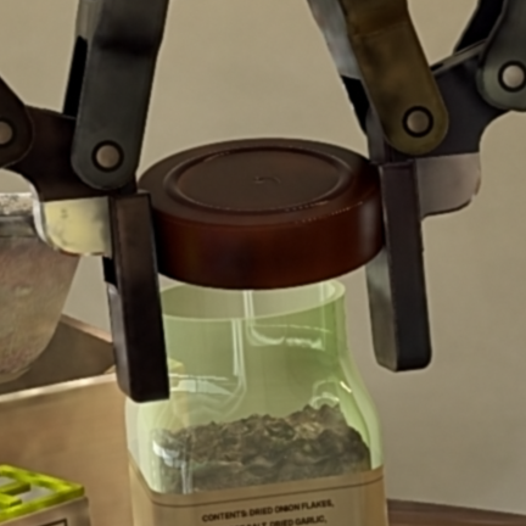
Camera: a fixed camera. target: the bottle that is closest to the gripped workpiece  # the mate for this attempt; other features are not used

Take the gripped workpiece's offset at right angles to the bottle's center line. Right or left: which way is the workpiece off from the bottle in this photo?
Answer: It's off to the right.

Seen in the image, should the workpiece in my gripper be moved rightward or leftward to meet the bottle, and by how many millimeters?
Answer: Leftward, 4.5 mm

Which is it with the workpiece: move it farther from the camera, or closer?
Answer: Move it farther from the camera, 7.1 mm.

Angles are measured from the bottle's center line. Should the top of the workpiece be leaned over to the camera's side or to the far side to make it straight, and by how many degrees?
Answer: To the far side, 10.5 degrees.

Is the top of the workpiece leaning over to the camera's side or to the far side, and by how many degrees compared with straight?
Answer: To the camera's side, 10.5 degrees.

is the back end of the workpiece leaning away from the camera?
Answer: no
